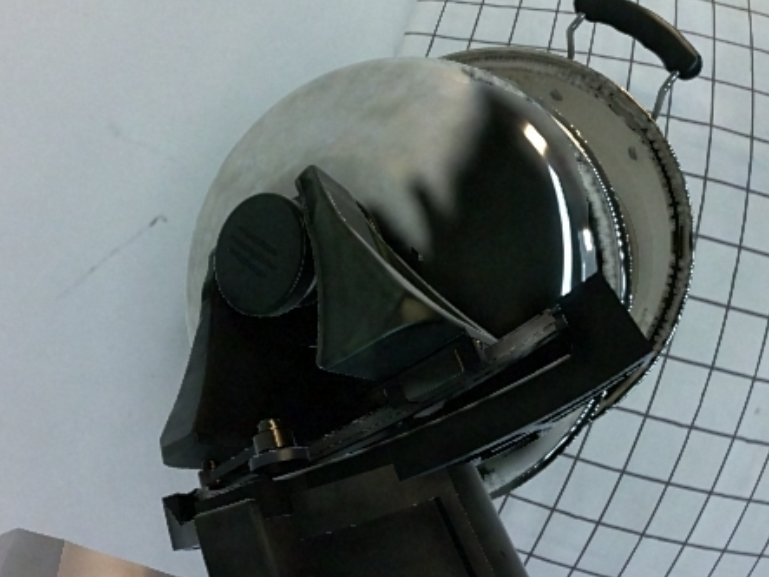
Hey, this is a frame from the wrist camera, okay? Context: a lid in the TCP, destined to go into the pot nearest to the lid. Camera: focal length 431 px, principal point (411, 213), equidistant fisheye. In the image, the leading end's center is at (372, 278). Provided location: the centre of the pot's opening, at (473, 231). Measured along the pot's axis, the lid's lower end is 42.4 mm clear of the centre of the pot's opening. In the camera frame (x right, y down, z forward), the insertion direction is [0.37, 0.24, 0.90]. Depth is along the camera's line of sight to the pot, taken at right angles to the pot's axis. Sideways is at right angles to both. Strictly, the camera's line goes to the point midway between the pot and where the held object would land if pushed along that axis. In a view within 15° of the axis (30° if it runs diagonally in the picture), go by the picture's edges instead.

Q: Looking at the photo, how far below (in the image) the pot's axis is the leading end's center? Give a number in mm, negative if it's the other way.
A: +40.8

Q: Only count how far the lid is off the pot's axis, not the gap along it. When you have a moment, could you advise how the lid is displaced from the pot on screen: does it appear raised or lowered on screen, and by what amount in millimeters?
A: Lowered, 40.8 mm

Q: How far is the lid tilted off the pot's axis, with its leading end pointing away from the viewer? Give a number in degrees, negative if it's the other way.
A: 0

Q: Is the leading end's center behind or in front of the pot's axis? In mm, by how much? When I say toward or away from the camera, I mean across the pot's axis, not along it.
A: behind, 19.2 mm

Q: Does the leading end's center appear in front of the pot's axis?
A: no

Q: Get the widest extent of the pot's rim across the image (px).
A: 403 px

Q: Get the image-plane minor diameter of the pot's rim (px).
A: 383 px

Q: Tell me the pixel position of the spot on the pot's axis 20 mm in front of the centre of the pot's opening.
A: (463, 222)

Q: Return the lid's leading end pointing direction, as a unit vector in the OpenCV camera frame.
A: [0.37, 0.24, 0.90]

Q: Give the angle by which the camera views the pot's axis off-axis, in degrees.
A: 18°

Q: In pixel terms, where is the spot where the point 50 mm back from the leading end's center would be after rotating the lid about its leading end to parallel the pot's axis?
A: (306, 261)

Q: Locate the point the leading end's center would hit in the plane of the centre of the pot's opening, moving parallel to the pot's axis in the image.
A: (409, 287)

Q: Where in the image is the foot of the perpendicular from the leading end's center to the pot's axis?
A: (449, 210)
